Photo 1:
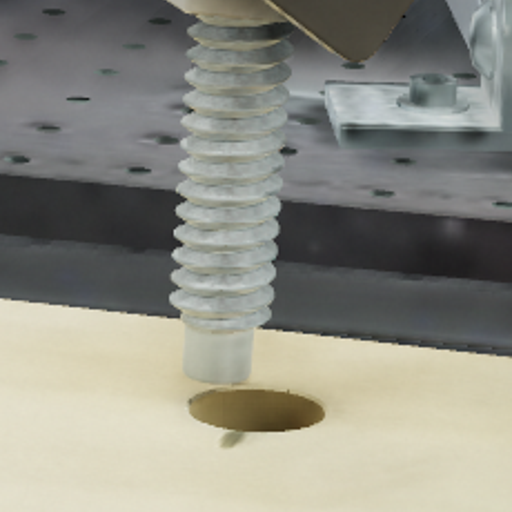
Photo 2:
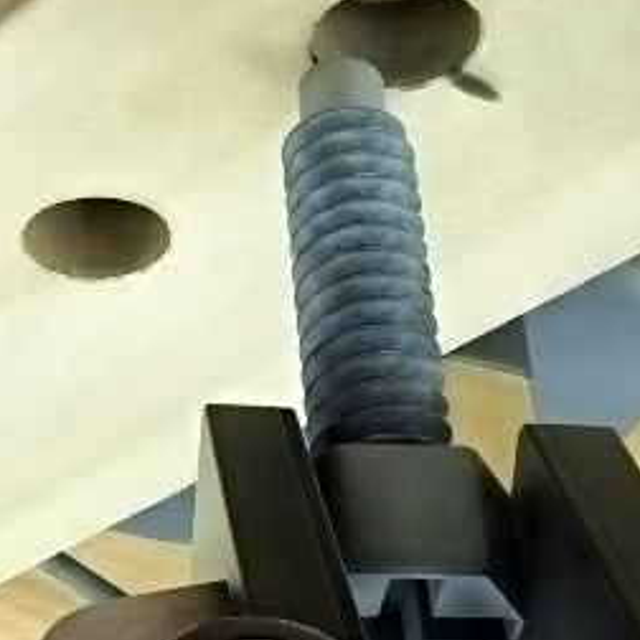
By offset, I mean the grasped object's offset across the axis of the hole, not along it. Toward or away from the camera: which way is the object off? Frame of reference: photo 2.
Away from the camera

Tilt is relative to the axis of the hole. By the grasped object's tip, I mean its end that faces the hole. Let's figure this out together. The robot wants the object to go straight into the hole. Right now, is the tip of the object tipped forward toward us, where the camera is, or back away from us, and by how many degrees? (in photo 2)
Back away from us, 2 degrees.

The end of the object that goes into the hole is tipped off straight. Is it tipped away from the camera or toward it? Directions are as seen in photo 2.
away

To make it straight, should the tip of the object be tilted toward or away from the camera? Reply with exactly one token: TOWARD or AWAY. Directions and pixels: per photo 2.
TOWARD

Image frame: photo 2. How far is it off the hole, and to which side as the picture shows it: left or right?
5.2 mm to the left
